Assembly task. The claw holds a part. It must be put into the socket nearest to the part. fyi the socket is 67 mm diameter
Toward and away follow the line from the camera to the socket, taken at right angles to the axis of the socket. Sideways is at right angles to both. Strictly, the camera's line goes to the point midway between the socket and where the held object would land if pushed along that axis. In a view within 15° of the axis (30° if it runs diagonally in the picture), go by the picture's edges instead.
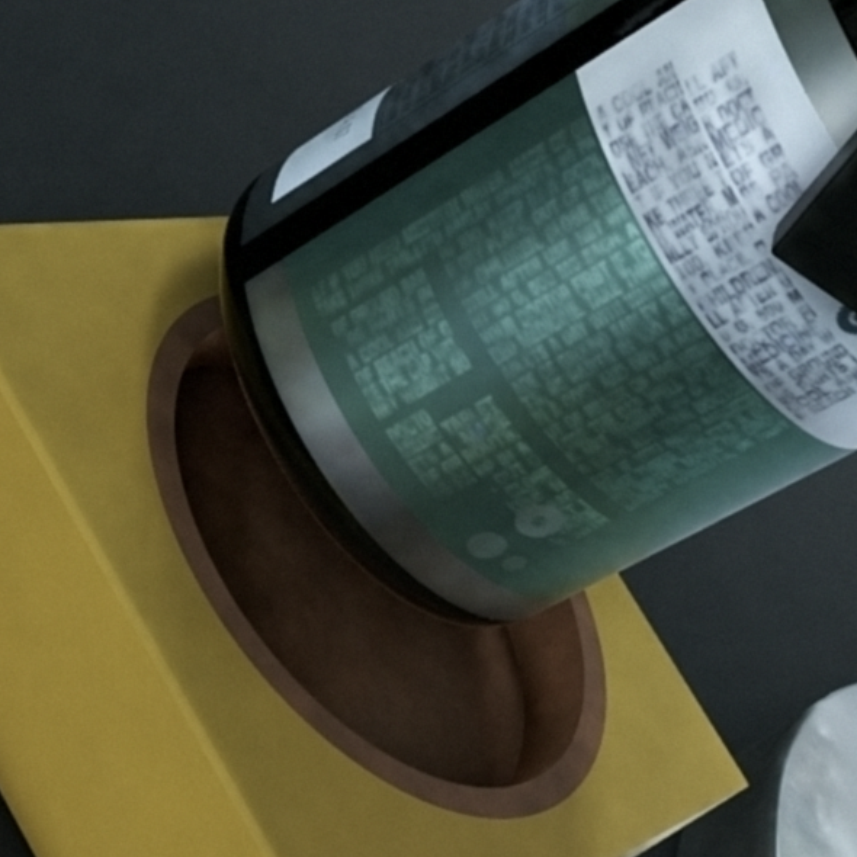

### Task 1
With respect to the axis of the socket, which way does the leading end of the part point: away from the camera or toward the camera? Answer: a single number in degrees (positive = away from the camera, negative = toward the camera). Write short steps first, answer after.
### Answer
If it were straight, the part would be seen about 60° from end-on
It's seen about 62° from end-on
Its back end leans 62 - 60 = 2° away from the camera, so its leading end points toward the camera
Answer: -2
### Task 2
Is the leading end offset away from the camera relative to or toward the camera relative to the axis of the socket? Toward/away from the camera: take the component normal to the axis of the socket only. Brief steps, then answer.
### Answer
Leading end at [377, 406], socket at [390, 542]
Gap along the axis ≈ 4.7 mm
Pushed straight in, it lands at [352, 427]
Its miss has a component of 41.5 px away from the camera
Scale that way ≈ 4.22 px/mm
Offset = 41.5 / 4.22 = 9.8 mm
Answer: Away
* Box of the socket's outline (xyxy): [175, 316, 584, 787]
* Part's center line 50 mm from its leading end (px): [710, 211]
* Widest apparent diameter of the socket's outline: 549 px
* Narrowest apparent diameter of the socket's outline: 293 px
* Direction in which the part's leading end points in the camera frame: [-0.77, 0.43, 0.47]
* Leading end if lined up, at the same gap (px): [417, 522]
